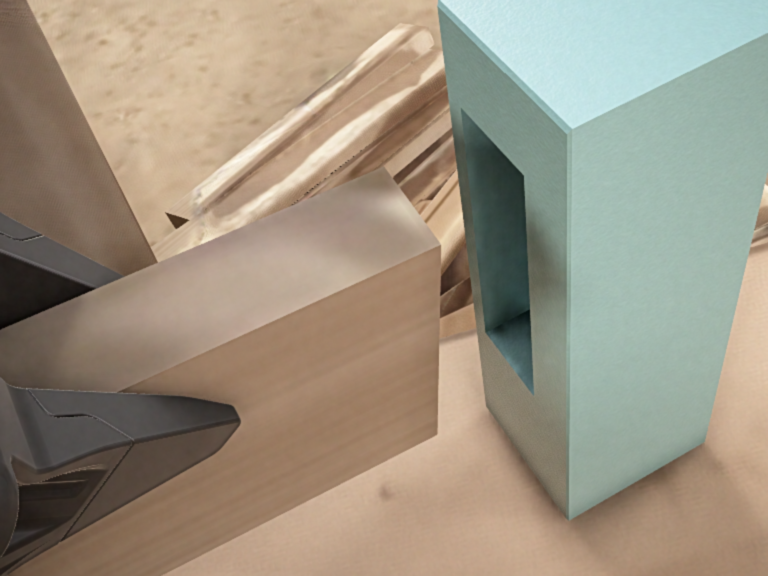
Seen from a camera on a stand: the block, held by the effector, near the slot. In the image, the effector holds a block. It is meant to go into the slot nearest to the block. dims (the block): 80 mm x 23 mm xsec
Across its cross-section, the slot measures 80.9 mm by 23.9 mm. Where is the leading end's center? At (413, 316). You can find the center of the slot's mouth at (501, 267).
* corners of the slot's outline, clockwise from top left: (460, 107), (523, 175), (534, 396), (485, 332)
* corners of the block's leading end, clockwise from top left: (384, 166), (441, 244), (437, 434), (394, 367)
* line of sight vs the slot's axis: 73°
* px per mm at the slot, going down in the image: 4.3
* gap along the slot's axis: 22.8 mm
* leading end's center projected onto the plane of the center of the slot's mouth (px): (498, 272)
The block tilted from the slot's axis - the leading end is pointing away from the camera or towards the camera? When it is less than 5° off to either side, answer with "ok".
ok
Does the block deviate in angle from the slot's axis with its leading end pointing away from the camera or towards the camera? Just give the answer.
away
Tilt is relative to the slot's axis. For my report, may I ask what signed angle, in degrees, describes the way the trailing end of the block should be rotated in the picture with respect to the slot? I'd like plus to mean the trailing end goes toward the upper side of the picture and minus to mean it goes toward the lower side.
-2°
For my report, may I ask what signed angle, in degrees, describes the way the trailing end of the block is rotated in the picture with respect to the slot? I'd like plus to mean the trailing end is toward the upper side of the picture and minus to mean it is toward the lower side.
+2°
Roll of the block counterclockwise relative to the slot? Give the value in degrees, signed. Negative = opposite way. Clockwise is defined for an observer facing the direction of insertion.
-5
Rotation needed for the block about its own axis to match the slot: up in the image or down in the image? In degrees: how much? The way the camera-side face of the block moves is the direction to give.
5° up
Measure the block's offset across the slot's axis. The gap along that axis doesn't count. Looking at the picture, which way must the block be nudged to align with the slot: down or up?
Up
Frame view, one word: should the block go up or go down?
up
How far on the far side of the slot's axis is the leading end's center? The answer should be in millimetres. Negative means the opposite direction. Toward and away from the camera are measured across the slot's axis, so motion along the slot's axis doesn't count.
3.5
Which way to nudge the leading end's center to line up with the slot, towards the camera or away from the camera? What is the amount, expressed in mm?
3.5 mm towards
